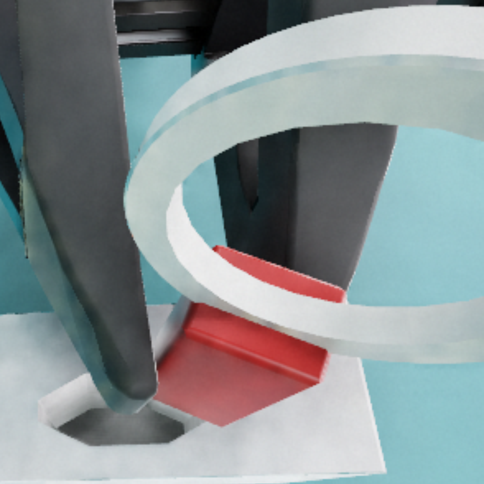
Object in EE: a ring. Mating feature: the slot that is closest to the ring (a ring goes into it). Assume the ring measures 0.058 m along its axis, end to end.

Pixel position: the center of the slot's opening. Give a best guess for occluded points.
(125, 407)

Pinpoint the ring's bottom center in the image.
(191, 378)

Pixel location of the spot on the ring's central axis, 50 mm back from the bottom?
(423, 167)

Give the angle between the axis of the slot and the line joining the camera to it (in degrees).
10.3 degrees

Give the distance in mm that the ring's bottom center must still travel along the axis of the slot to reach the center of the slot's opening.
Unclear when looking along the axis: probably 0 to 9 mm. A look from the side would settle it.

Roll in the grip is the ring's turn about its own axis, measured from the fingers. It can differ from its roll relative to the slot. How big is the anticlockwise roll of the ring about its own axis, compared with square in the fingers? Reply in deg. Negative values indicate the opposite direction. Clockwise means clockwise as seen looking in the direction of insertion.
-26.2

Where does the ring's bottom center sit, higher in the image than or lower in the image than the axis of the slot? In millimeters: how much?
higher, 2.8 mm

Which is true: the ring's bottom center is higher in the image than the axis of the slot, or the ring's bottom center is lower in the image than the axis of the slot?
higher

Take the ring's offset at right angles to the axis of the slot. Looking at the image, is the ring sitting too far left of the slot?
No

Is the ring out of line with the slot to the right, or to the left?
right

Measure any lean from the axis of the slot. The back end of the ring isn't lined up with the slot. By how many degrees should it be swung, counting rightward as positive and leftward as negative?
-5.2°

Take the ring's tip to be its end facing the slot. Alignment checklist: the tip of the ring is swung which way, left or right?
left
